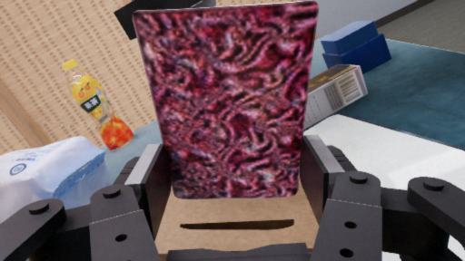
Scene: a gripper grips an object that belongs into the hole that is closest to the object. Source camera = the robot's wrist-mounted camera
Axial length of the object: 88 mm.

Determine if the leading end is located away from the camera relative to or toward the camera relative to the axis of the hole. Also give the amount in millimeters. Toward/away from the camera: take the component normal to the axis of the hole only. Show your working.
Leading end at (236, 197), hole at (237, 226)
Gap along the axis ≈ 27.8 mm
Pushed straight in, it lands at (238, 239)
Its miss has a component of 13.1 px toward the camera
Scale that way ≈ 1.51 px/mm
Offset = 13.1 / 1.51 = 8.7 mm
=> toward, 8.7 mm

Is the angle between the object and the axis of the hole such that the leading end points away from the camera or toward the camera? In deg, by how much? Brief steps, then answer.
If it were straight, the object would be seen about 48° from end-on
It's seen about 40° from end-on
Its back end leans 48 - 40 = 8° toward the camera, so its leading end points away from the camera
=> away, 8 deg

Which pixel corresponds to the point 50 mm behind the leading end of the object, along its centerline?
(230, 109)

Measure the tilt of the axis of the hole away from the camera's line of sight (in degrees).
43 deg

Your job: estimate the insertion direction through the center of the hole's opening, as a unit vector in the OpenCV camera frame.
[0.05, 0.85, 0.52]

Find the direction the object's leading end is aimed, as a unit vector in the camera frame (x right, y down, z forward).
[0.04, 0.77, 0.63]
